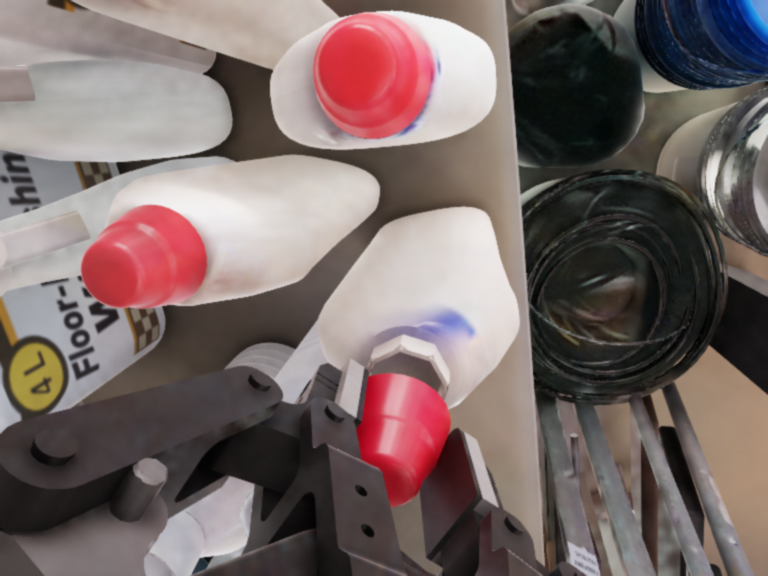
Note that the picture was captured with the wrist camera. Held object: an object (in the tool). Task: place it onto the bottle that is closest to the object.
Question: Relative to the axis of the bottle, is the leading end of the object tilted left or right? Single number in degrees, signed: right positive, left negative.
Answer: 0
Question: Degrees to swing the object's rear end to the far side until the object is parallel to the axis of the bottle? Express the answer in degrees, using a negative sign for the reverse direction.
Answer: -11
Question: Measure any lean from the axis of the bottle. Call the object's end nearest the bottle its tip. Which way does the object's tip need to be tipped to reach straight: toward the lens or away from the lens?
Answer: Away from the lens, by 11°.
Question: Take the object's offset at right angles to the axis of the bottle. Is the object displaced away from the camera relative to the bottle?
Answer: Yes
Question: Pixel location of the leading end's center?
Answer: [395, 416]
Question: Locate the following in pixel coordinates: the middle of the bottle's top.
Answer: [404, 389]
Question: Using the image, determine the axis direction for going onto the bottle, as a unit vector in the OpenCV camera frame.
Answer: [0.13, -0.28, 0.95]
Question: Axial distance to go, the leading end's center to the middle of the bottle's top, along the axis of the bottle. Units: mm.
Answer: 4.8 mm
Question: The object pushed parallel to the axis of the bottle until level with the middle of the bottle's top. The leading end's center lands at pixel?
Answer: [397, 408]
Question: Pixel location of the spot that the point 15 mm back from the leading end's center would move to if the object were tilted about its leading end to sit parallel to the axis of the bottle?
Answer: [390, 442]
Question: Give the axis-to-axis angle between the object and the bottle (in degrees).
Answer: 11
